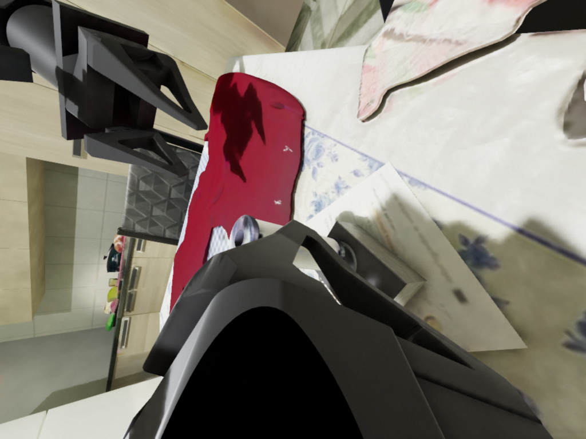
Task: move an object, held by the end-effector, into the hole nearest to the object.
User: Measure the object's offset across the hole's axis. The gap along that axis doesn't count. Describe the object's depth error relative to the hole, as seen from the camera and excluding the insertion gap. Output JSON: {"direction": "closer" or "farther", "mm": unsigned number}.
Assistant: {"direction": "farther", "mm": 3}
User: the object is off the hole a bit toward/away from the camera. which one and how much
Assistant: away, 3 mm
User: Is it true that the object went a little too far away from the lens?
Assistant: Yes
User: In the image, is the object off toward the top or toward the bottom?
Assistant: Top
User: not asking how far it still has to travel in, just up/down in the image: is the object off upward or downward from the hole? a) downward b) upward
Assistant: b
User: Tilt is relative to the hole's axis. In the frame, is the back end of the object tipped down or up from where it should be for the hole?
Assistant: up
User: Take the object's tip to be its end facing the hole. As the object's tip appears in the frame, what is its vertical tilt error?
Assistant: Tip tilted down
